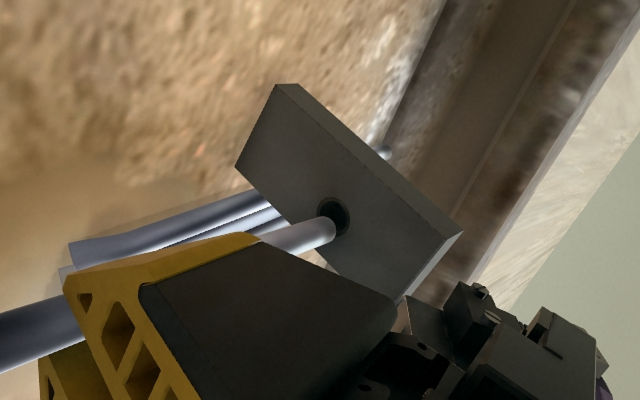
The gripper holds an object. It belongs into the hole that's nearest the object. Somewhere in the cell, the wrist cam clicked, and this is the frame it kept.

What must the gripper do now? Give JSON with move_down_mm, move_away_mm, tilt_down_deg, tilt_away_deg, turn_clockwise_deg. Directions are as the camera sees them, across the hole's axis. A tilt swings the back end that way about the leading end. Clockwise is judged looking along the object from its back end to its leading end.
{"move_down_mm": -3.6, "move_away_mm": -5.9, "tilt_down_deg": 1, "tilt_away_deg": 9, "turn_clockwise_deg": 0}
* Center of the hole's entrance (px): [333, 217]
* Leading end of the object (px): [323, 229]
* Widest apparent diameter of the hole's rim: 34 px
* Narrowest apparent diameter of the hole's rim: 26 px
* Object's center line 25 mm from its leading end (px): [293, 240]
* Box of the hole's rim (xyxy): [319, 200, 346, 233]
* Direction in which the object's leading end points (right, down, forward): [0.46, -0.11, 0.88]

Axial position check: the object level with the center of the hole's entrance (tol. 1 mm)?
Yes
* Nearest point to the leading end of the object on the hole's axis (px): [331, 217]
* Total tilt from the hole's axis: 10°
